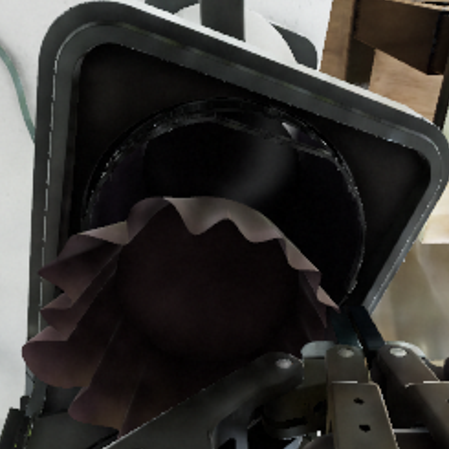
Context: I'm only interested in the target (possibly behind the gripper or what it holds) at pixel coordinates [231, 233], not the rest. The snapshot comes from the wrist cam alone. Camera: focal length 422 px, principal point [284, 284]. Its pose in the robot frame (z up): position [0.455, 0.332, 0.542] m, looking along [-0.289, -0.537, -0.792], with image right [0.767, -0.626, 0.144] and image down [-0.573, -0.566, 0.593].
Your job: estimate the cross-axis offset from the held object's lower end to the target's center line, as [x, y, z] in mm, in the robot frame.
[20.4, 4.4, 0.0]
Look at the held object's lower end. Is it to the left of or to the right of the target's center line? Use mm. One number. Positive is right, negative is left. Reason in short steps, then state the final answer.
Leading end at [209, 286], target at [231, 233]
Gap along the axis ≈ 23.2 mm
Pushed straight in, it lands at [209, 260]
Its miss has a component of 22.7 px left
Scale that way ≈ 1.87 px/mm
Offset = 22.7 / 1.87 = 12.1 mm
=> -12.1
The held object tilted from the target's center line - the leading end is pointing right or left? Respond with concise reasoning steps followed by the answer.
Leading end at [209, 286]
50 mm back along its center line: [203, 337]
If it were straight, that would be at [210, 358]
The difference has a component of 5.3 px left
At about 2.51 px/mm, that's 5.3 / 2.51 = 2.1 mm
Its tail end leans asin(2.1 / 50) = 2° that way, so its leading end points right
=> right
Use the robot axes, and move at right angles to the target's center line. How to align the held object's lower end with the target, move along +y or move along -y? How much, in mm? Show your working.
Move right ≈ 12.1 mm, along [0.74, -0.67, 0.00]
Move to the far side ≈ -17.0 mm, along [-0.67, -0.74, 0.00]
y: 12.1 × -0.67 + -17.0 × -0.74 = 4.5 mm
=> 4.5 mm +y
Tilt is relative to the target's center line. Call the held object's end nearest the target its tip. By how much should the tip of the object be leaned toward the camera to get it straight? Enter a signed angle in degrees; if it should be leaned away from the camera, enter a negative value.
13°
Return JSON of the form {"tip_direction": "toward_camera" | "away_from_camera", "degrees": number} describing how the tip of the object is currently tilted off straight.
{"tip_direction": "away_from_camera", "degrees": 13}
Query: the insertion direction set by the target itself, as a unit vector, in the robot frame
[0.00, 0.00, -1.00]
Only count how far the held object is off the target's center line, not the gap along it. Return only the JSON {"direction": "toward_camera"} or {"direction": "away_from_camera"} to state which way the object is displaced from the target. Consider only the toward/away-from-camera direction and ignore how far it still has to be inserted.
{"direction": "away_from_camera"}
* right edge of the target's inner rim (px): [354, 229]
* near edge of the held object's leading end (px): [205, 195]
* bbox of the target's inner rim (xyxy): [94, 98, 355, 328]
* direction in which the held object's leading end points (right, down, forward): [-0.11, -0.41, 0.91]
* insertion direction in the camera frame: [-0.14, -0.59, 0.79]
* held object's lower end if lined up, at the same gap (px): [233, 256]
